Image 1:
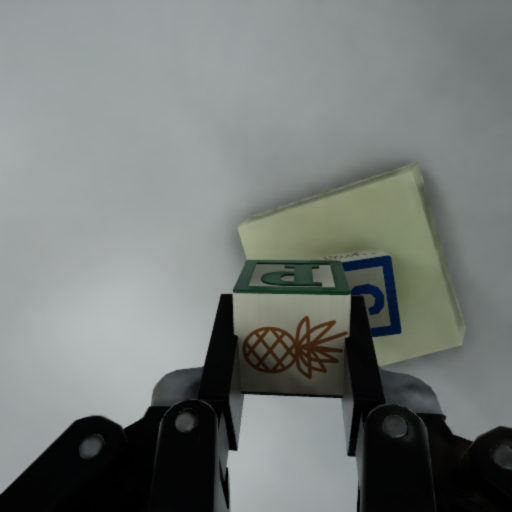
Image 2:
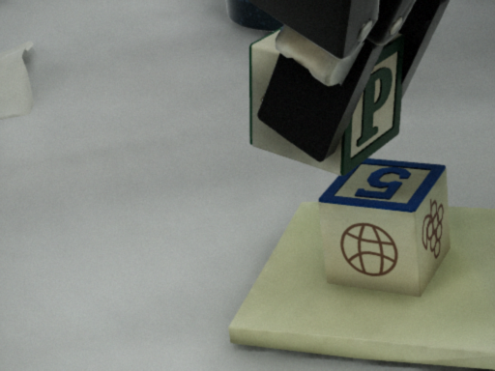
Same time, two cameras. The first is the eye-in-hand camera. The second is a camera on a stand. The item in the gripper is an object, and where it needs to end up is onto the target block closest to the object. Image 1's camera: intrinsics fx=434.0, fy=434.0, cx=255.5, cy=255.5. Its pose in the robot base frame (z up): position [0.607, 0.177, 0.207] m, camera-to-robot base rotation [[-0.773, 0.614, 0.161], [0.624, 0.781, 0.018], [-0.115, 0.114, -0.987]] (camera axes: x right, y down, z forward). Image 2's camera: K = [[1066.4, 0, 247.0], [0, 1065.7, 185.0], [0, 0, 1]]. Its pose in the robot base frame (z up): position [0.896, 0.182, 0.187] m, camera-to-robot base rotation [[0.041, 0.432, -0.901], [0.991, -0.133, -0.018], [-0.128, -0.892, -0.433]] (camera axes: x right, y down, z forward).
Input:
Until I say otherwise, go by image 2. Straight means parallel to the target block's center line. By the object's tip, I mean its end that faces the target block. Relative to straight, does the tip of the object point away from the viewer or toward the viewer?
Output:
away
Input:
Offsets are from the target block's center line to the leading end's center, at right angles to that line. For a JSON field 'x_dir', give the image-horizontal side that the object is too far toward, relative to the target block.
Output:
left
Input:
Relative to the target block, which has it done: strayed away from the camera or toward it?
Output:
toward
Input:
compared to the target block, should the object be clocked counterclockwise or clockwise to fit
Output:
counterclockwise
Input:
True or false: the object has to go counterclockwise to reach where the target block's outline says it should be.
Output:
True.
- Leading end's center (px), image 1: [292, 304]
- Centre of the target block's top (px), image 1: [355, 300]
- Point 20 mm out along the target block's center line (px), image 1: [362, 313]
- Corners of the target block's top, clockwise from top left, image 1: [309, 267], [391, 254], [402, 333], [322, 344]
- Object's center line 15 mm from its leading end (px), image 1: [291, 322]
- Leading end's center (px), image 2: [325, 140]
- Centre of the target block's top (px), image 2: [382, 181]
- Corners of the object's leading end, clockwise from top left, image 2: [249, 146], [309, 106], [399, 134], [342, 177]
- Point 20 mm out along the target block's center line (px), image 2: [377, 119]
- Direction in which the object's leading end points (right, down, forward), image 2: [0.01, 0.86, 0.50]
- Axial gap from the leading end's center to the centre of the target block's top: 23 mm
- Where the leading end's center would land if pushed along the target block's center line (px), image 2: [332, 213]
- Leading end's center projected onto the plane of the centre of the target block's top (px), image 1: [294, 290]
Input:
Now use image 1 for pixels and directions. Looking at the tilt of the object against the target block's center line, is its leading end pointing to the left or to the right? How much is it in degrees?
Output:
1 degree left
